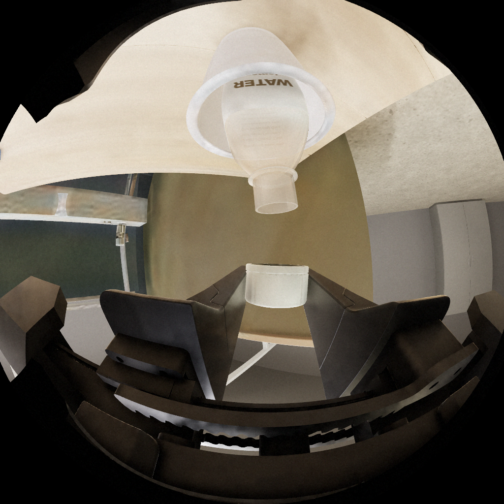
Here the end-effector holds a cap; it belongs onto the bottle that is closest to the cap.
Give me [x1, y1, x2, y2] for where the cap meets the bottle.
[190, 170, 350, 330]
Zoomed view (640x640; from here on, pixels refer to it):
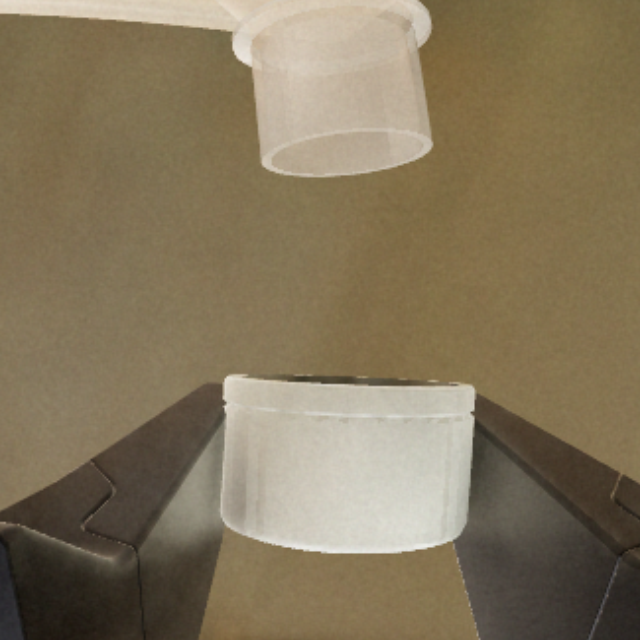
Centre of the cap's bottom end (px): (350, 380)
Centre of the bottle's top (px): (347, 155)
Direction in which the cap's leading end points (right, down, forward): [0.04, -1.00, 0.03]
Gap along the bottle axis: 31.8 mm
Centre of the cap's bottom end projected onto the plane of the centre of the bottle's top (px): (326, 141)
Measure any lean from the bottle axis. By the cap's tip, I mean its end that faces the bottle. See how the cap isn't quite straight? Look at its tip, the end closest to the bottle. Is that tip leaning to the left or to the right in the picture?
Right
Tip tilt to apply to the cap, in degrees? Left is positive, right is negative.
+7°
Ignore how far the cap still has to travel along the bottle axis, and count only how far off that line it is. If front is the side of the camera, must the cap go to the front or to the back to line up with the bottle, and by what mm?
To the back, 8.0 mm.
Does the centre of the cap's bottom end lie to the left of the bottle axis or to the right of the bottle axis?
Left
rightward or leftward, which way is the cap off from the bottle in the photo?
leftward
